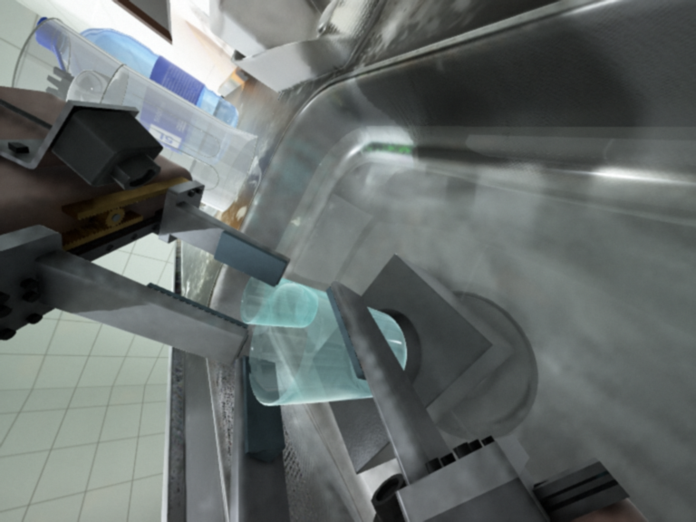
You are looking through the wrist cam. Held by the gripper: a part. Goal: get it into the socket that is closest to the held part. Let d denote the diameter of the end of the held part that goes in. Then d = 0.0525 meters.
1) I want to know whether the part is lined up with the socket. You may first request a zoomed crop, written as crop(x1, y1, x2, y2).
crop(210, 210, 470, 470)
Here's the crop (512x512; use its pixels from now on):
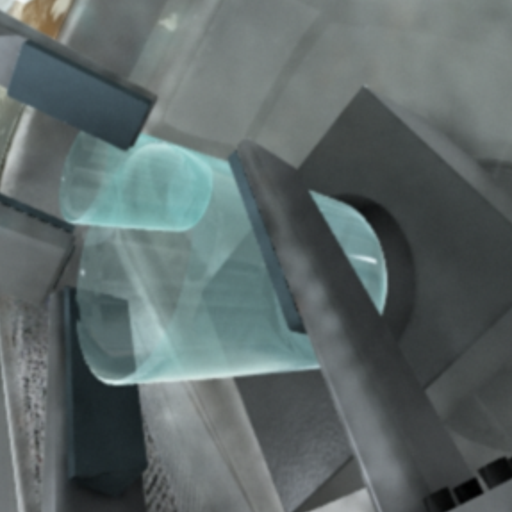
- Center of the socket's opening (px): [342, 274]
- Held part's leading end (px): [324, 278]
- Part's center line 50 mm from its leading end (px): [200, 261]
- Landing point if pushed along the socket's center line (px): [332, 279]
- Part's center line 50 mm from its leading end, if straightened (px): [204, 270]

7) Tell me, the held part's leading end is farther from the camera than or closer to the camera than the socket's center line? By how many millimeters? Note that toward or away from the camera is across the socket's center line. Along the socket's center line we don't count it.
Farther, 4.1 mm

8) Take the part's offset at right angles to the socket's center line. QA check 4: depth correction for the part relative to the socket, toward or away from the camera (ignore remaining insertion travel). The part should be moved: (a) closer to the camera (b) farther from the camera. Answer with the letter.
a

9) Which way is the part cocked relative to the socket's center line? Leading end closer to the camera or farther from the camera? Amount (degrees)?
Closer, 2 degrees

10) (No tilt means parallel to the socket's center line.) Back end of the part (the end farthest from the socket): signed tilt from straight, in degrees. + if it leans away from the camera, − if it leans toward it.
2°
